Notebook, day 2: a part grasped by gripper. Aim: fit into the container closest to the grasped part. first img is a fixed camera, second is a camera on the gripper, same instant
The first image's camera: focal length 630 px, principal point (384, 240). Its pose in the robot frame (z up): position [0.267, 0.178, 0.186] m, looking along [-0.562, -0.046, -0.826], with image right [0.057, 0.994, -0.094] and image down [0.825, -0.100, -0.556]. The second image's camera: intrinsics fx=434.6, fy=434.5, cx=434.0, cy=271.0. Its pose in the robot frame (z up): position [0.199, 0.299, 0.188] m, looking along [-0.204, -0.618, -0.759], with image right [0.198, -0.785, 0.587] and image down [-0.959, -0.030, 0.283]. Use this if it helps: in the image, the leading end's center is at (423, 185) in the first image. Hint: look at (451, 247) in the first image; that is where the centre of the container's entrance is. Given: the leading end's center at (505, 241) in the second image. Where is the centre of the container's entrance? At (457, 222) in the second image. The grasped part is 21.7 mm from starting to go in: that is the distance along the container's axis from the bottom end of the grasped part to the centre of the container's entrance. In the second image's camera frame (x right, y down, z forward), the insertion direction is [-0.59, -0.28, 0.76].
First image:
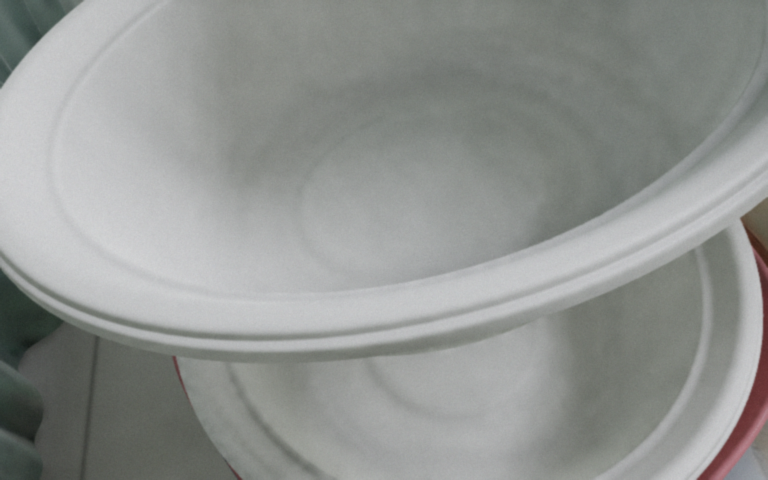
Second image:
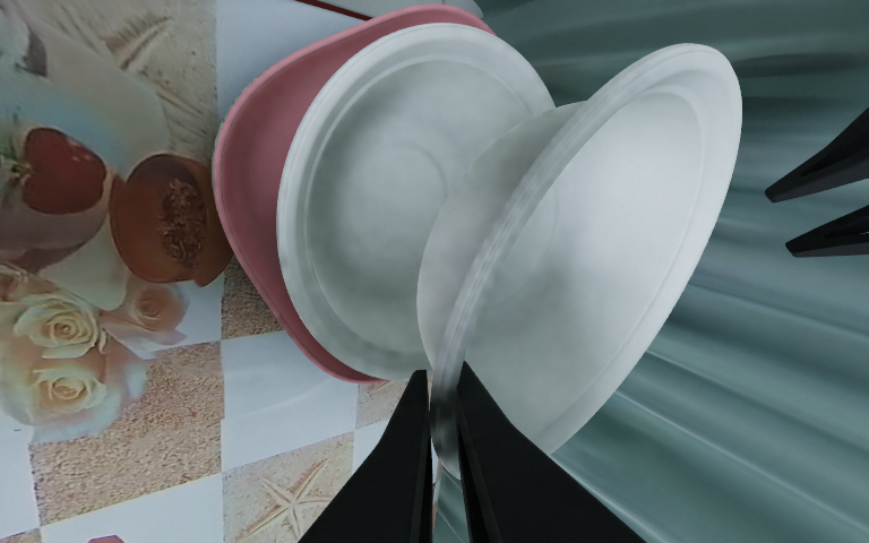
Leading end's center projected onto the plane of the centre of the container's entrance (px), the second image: (467, 229)
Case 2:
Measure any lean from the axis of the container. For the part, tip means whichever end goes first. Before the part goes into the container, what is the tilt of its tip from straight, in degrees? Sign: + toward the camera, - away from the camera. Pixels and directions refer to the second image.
+9°
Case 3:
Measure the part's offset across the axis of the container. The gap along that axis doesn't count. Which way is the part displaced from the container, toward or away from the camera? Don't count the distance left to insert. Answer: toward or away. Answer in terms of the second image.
away
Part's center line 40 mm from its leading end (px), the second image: (602, 294)
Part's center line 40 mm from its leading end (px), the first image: (379, 12)
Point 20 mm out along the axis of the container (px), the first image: (451, 196)
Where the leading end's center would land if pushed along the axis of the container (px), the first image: (427, 242)
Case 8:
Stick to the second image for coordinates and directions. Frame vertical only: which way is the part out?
Toward the bottom
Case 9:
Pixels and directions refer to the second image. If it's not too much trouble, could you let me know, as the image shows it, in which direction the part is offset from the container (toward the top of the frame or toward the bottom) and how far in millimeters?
Toward the bottom of the frame, 1 mm
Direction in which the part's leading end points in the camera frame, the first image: [0.23, 0.67, 0.70]
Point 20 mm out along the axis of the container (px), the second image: (492, 233)
